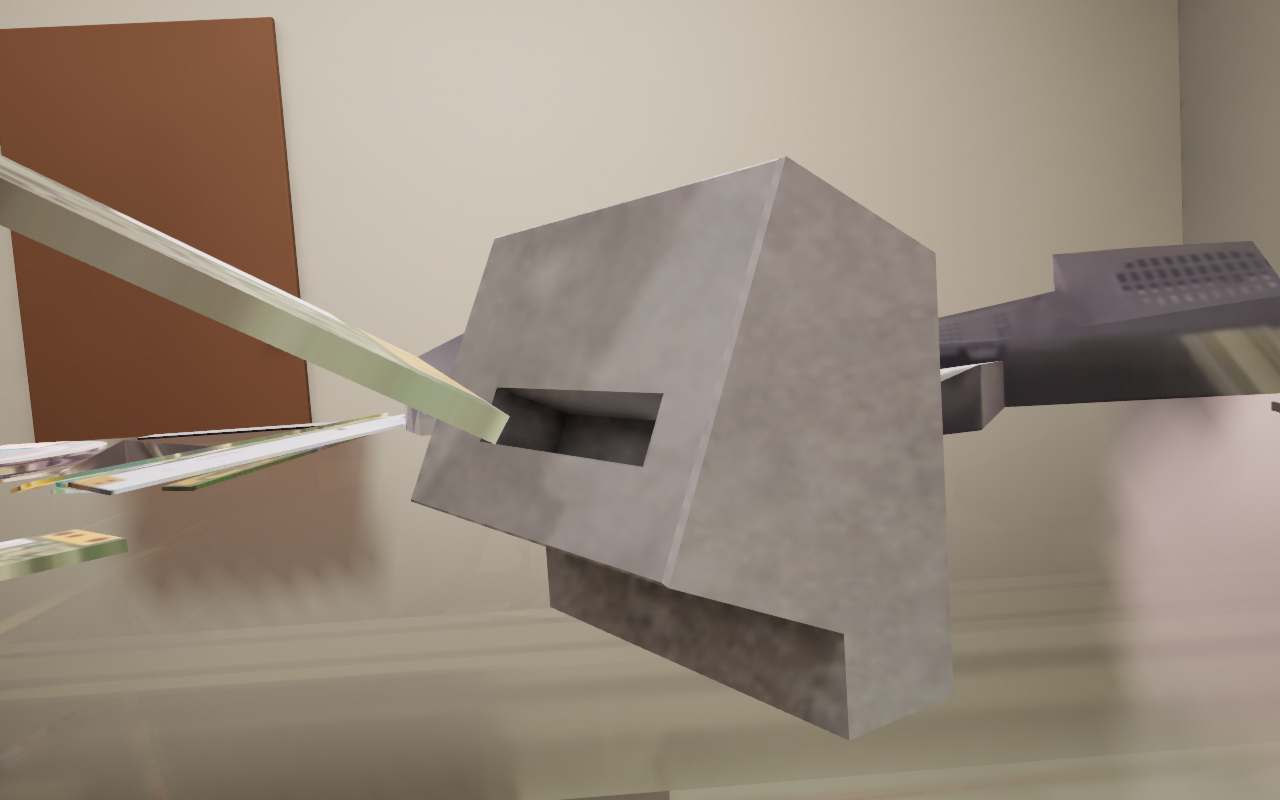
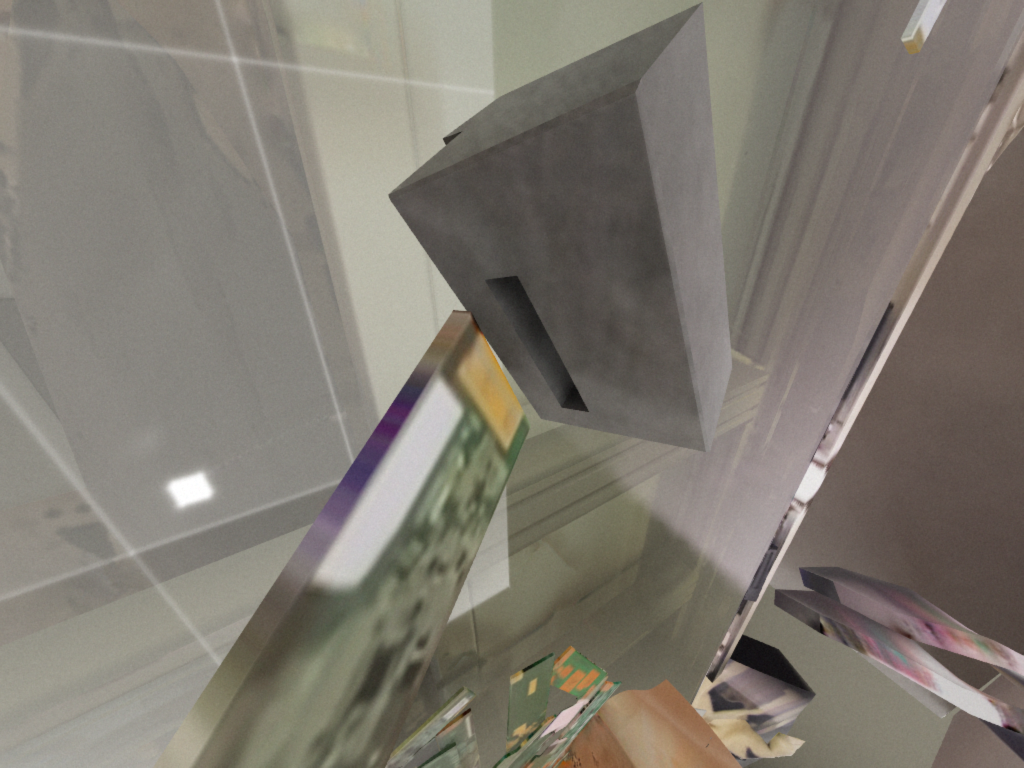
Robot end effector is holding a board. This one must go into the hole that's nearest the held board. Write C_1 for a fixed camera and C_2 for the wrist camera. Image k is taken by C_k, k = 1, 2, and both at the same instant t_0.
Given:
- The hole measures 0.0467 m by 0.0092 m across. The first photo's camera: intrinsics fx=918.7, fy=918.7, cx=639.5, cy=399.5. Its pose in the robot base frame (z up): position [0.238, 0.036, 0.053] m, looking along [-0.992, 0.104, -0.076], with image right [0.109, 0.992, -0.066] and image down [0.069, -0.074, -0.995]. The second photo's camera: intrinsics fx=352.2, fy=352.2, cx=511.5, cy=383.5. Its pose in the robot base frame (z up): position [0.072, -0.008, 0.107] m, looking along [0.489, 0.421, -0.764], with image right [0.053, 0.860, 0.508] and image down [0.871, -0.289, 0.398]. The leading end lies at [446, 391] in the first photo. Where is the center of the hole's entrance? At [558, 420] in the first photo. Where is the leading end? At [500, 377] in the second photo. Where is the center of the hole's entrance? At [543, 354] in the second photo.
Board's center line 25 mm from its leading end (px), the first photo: [274, 311]
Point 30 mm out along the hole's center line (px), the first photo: [355, 348]
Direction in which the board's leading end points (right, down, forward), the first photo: [0.73, 0.39, 0.55]
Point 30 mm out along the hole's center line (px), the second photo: [483, 457]
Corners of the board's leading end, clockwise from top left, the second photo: [455, 306], [473, 307], [531, 426], [518, 422]
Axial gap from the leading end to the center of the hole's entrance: 14.1 mm
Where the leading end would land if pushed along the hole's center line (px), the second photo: [529, 332]
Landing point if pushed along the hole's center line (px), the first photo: [532, 421]
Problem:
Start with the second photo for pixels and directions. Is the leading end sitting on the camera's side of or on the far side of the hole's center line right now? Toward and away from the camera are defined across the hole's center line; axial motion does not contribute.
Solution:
Camera's side
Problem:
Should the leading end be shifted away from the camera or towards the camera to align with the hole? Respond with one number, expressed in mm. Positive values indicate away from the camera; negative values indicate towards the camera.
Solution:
5.0
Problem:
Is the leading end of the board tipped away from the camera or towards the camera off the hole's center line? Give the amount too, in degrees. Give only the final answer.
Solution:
2 degrees away
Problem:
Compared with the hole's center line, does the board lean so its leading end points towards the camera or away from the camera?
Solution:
Away
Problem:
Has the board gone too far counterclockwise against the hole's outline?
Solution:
No
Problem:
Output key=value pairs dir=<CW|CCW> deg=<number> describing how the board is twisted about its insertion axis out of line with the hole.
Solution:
dir=CW deg=12
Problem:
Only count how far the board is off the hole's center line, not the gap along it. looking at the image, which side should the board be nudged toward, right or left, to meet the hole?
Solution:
right
